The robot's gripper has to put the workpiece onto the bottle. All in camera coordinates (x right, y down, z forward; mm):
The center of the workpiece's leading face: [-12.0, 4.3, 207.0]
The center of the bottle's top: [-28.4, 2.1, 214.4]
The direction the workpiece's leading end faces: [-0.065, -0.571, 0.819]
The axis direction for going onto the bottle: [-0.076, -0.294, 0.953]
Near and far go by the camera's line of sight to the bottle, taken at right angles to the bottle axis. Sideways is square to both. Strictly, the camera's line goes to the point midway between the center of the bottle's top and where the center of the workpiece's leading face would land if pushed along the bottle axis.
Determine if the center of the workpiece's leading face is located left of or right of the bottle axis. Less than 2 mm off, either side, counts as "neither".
Right
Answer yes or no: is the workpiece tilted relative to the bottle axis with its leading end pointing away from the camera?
No
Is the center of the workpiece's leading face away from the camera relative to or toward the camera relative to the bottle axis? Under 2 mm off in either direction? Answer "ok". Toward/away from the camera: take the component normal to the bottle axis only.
ok
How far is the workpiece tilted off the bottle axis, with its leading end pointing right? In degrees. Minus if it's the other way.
-1
